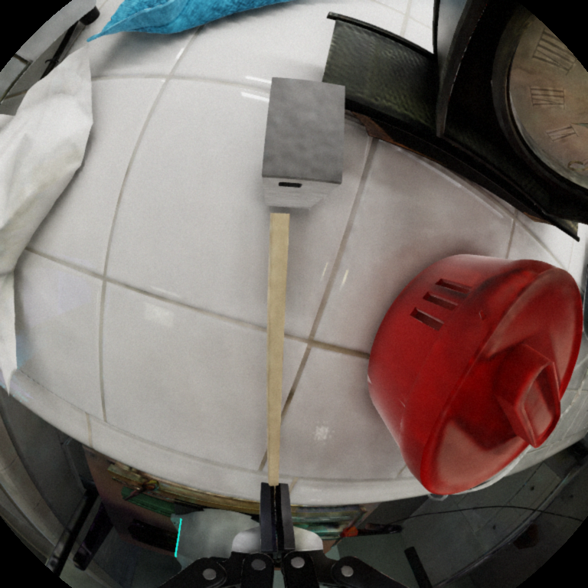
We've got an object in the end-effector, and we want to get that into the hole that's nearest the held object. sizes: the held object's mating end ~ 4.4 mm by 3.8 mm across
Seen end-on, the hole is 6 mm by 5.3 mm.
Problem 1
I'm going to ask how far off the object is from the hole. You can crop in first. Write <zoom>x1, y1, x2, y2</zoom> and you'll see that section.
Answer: <zoom>190, 150, 380, 340</zoom>
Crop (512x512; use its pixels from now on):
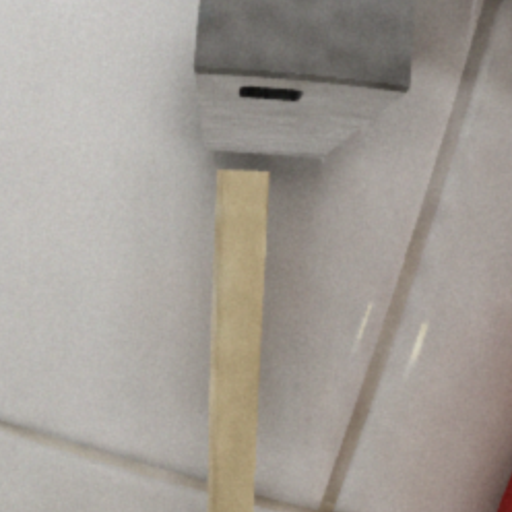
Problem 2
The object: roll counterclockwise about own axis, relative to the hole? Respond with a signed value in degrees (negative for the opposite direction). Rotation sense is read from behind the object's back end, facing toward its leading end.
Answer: -10
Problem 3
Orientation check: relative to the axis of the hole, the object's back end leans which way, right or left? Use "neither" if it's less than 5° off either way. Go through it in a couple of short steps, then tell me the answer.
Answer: Leading end at (243, 170)
20 mm back along its center line: (234, 377)
If it were straight, that would be at (230, 384)
The difference has a component of 3.3 px right
At about 10.36 px/mm, that's 3.3 / 10.36 = 0.3 mm
Its back end leans asin(0.3 / 20) = 1° that way, so its leading end points left
=> neither
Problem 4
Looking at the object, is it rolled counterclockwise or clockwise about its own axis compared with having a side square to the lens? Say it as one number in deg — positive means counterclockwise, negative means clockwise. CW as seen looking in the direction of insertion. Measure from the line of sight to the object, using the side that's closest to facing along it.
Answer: -12
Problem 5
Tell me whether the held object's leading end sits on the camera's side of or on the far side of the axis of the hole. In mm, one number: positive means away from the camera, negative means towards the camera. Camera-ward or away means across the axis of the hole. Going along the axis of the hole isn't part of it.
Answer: -2.5
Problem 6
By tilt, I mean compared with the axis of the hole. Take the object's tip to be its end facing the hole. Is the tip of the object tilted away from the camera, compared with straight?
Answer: No
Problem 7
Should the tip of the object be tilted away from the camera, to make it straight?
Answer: Yes
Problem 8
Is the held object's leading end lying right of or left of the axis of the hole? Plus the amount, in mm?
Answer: 2.1 mm left
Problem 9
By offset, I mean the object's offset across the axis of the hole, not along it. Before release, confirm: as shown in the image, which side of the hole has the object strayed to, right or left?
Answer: Left
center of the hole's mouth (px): (270, 93)
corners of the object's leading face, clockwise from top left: (215, 169), (261, 171), (271, 172), (223, 170)
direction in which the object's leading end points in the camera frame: [0.06, -0.94, -0.33]
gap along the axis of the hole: 8.0 mm
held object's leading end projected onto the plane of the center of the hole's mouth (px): (249, 86)
